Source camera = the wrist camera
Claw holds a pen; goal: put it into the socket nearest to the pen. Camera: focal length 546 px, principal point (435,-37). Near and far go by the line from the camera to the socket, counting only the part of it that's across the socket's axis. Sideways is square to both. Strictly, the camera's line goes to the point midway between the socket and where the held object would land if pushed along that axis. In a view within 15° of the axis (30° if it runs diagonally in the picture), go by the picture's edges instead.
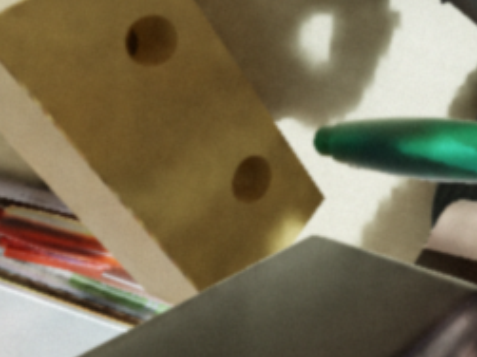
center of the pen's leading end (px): (323,140)
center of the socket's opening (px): (252,179)
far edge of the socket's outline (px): (270,180)
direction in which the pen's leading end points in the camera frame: [-0.77, 0.15, 0.62]
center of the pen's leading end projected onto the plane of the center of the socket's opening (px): (252,133)
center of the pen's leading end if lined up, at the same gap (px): (323,190)
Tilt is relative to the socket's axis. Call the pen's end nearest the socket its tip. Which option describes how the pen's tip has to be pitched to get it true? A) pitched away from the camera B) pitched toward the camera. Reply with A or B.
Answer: B
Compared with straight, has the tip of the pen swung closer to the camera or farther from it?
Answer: farther
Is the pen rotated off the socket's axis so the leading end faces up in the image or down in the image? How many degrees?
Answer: 0°
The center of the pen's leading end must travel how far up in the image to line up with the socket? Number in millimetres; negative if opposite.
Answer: -12.2
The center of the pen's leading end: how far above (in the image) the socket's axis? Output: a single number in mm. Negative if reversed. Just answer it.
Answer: 12.2
